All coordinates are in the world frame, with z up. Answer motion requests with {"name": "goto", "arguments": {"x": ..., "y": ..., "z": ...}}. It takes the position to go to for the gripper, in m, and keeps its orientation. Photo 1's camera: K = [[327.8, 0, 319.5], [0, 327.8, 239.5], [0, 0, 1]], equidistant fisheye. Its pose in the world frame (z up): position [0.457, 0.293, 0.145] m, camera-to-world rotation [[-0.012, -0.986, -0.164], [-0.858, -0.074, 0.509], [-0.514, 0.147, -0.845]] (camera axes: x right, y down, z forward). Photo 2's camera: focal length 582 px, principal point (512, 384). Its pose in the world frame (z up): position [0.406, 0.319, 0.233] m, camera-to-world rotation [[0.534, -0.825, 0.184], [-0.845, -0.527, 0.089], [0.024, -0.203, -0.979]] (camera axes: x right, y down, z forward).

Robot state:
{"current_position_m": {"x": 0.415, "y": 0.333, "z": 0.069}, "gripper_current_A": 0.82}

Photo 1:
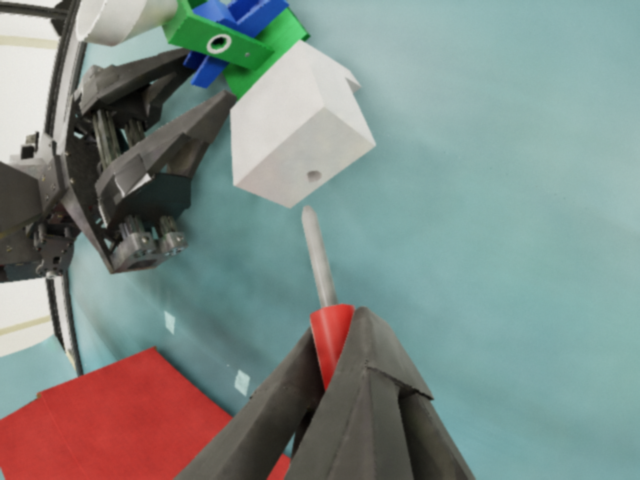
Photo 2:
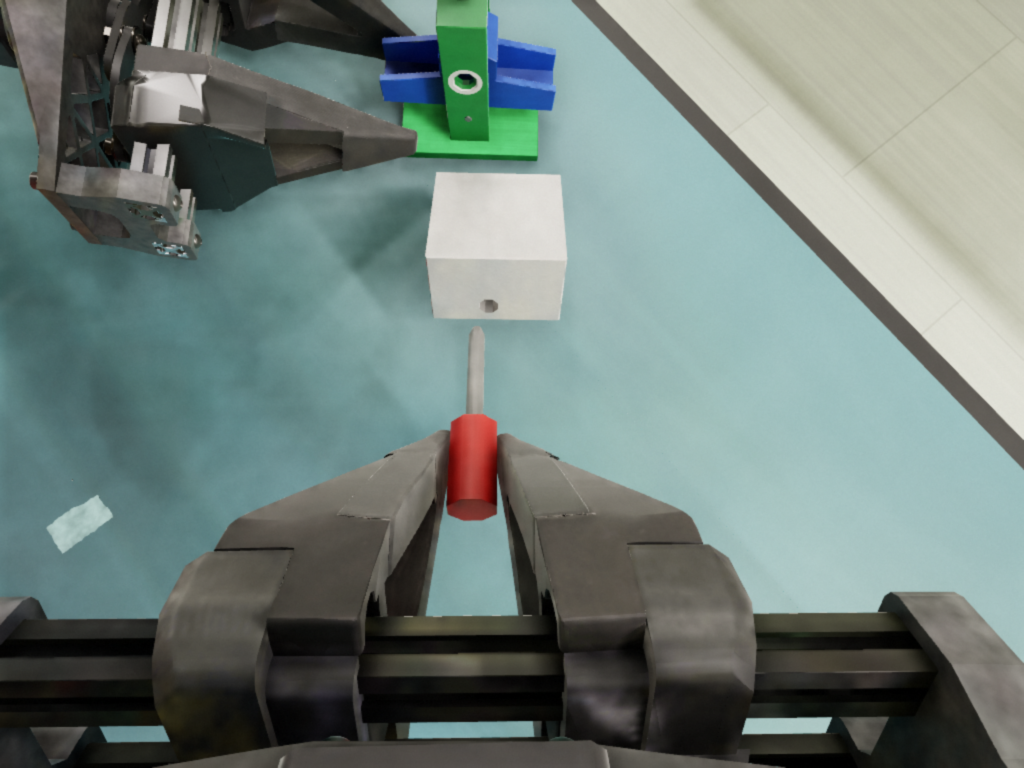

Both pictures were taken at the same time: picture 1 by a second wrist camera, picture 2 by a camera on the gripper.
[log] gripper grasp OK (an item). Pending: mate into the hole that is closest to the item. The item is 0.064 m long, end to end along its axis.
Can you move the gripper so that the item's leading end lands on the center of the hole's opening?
{"name": "goto", "arguments": {"x": 0.426, "y": 0.335, "z": 0.061}}
